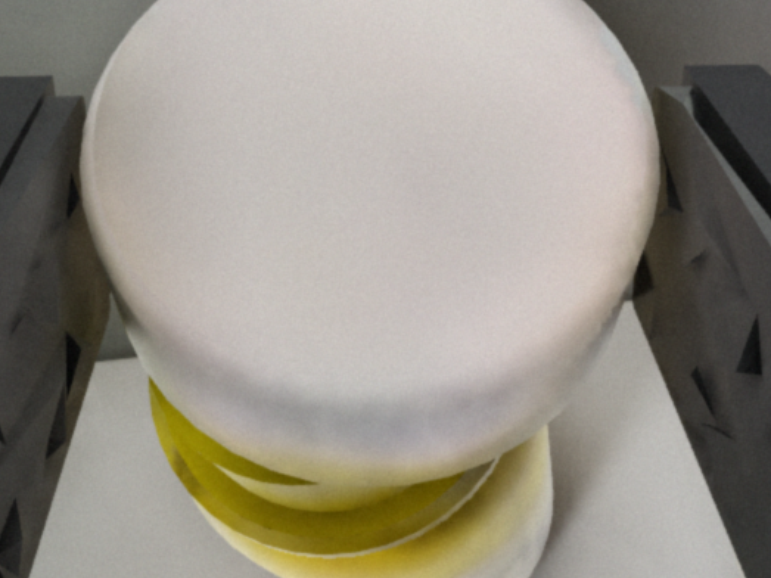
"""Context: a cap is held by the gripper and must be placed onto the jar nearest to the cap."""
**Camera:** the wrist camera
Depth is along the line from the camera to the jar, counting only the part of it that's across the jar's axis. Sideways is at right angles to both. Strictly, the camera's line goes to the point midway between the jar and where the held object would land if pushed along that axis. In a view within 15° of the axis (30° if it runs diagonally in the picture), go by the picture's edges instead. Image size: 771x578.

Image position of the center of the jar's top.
x=306, y=312

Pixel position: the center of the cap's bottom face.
x=369, y=243

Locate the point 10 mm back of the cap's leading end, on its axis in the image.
x=369, y=159

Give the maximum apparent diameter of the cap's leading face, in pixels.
505 px

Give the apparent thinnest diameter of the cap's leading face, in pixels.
448 px

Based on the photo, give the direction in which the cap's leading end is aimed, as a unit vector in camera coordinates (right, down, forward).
[0.00, 0.53, 0.85]

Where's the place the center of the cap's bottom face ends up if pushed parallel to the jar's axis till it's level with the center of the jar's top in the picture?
x=403, y=325

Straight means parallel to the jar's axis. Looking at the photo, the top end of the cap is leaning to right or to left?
right

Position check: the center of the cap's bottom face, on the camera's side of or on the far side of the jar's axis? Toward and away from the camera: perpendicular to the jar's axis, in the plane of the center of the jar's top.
camera's side

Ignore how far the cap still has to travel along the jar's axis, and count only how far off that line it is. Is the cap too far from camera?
No
